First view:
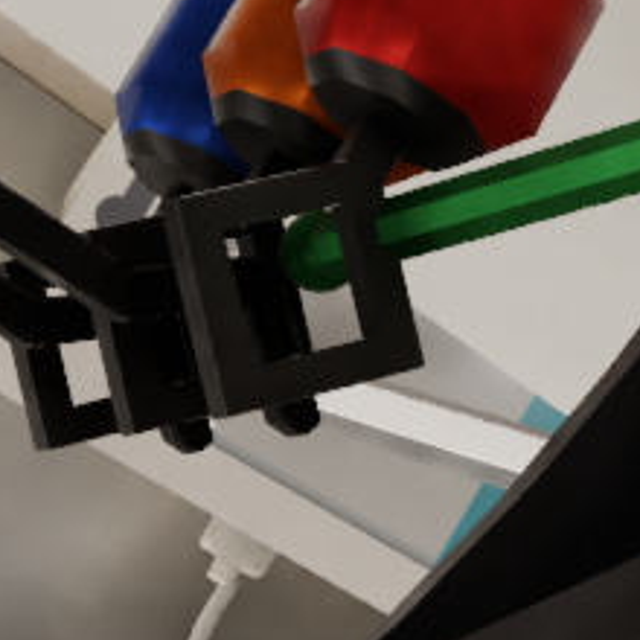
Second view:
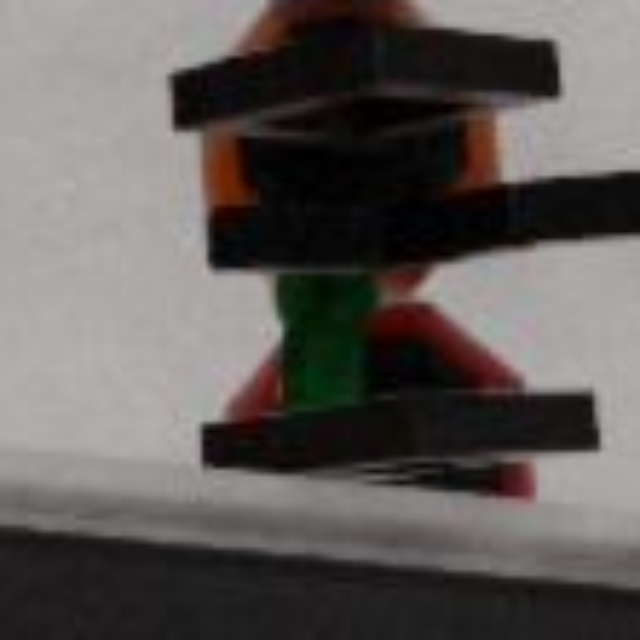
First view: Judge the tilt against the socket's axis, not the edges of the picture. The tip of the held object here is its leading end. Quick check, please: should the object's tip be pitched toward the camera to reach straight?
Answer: No
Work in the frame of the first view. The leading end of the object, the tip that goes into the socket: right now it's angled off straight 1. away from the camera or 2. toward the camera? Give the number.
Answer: 2
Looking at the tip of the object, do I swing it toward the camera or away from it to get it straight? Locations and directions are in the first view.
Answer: Away
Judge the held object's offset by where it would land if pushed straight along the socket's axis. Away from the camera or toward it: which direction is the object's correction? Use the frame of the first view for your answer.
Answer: Toward the camera.
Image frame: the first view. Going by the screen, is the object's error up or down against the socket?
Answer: The error is up on the screen.
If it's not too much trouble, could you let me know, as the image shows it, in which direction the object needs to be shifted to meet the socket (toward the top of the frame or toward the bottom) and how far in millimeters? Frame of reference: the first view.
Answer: Toward the bottom of the frame, 2 mm
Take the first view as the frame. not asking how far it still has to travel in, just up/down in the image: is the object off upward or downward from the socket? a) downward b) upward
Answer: b
